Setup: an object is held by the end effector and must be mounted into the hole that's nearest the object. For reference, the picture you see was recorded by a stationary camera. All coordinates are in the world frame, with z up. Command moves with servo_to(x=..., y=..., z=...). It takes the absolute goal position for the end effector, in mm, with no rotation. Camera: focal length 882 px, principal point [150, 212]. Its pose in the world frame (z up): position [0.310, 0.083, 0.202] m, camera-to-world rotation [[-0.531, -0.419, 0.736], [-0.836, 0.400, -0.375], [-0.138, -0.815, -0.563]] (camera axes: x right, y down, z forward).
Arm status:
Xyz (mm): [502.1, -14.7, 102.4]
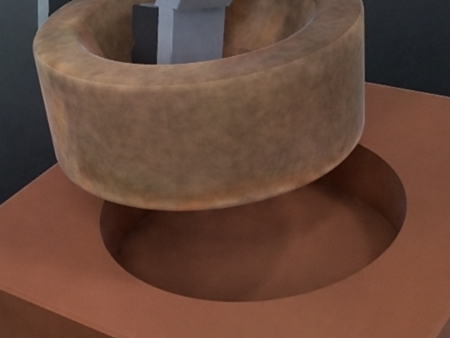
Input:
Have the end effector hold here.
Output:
servo_to(x=502.1, y=-14.7, z=102.4)

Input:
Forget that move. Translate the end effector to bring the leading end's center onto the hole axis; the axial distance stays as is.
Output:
servo_to(x=492.4, y=-18.8, z=102.4)
